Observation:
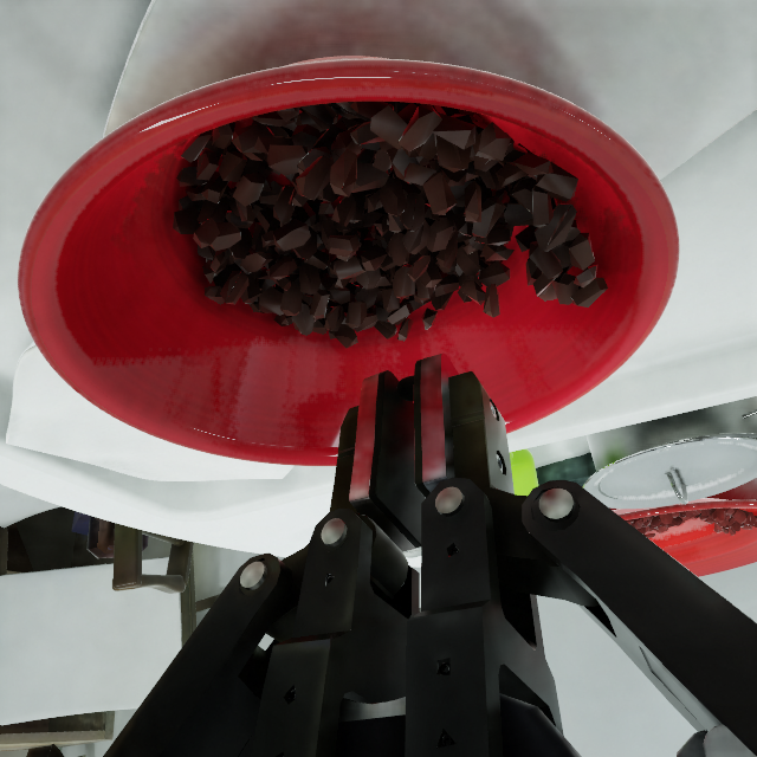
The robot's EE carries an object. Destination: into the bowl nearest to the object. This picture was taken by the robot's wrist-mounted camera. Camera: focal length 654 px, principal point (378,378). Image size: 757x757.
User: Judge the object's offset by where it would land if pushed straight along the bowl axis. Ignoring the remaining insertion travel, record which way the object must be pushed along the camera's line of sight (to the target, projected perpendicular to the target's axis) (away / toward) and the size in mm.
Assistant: Away, 11.7 mm
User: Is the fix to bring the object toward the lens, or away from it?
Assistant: Away from the lens, 11.7 mm.
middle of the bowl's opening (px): (365,344)
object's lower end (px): (417,381)
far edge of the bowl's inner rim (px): (381,456)
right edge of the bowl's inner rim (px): (648,318)
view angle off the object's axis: 60°
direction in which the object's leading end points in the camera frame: [-0.07, -0.86, 0.51]
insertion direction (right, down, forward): [-0.07, -0.86, 0.50]
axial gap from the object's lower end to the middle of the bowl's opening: 19.3 mm
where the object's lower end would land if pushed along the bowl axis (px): (409,315)
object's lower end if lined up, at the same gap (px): (369,408)
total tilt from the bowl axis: 0°
